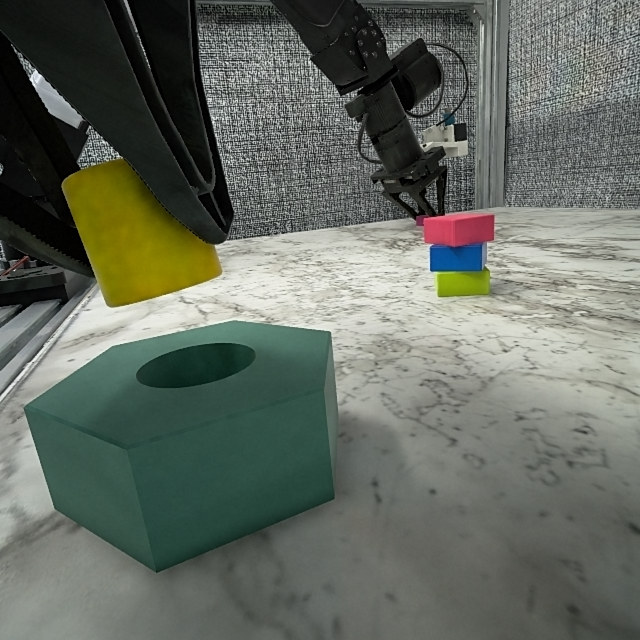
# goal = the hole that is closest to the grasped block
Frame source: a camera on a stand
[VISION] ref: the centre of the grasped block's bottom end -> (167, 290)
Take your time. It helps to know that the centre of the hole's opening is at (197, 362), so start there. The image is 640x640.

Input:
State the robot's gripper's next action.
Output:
Tilt the grasped block's tail end 8 degrees right and 7 degrees to the near side, pivoting on its lower end. Move the grasped block 4 mm right and 3 mm to the near side. Then slide it straight in.
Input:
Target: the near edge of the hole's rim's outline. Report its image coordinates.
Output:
(202, 384)
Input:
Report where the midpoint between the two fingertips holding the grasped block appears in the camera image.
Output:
(166, 245)
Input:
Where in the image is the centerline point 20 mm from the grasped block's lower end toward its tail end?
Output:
(141, 214)
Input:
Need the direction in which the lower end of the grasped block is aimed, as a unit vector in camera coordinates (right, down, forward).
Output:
[0.26, 0.94, 0.21]
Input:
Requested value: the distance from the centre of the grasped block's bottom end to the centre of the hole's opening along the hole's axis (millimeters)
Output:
20 mm
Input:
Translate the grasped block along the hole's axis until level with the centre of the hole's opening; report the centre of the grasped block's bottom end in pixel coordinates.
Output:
(181, 362)
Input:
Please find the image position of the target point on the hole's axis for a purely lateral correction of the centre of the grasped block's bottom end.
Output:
(184, 290)
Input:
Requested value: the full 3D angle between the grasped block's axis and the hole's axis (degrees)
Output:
11 degrees
